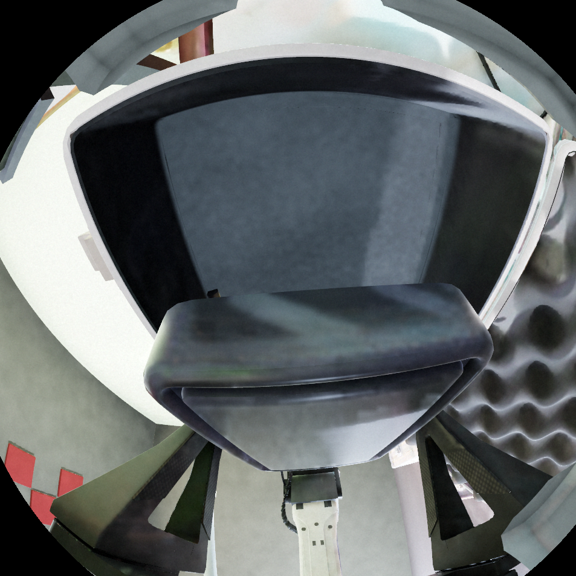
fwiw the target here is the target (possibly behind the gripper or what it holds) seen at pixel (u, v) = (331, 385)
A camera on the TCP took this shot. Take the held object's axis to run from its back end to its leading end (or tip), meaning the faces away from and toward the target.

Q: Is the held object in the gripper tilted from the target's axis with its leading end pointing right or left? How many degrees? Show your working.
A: Leading end at [318, 410]
20 mm back along its center line: [323, 451]
If it were straight, that would be at [323, 451]
The difference has a component of 0.3 px left
At about 2.33 px/mm, that's 0.3 / 2.33 = 0.1 mm
Its back end leans asin(0.1 / 20) = 0° that way
Answer: 0 degrees
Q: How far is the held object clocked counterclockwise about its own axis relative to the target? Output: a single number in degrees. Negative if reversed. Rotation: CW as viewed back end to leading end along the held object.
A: -1
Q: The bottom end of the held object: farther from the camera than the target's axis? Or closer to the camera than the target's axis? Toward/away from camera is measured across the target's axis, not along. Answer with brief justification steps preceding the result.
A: Leading end at [318, 410], target at [331, 385]
Gap along the axis ≈ 15.9 mm
Pushed straight in, it lands at [314, 381]
Its miss has a component of 6.9 px closer to the camera
Scale that way ≈ 0.85 px/mm
Offset = 6.9 / 0.85 = 8.1 mm
Answer: closer
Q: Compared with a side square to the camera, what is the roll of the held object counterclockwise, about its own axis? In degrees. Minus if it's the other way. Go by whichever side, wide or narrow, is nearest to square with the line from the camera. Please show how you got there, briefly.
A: Across its leading end, its midline runs from [226, 414] to [406, 397]
Square to the camera, that would run from [227, 416] to [407, 395]
So it's rolled about 3° clockwise
Answer: -3
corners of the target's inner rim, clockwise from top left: [69, 138], [548, 136], [390, 428], [255, 444]
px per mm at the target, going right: 1.9
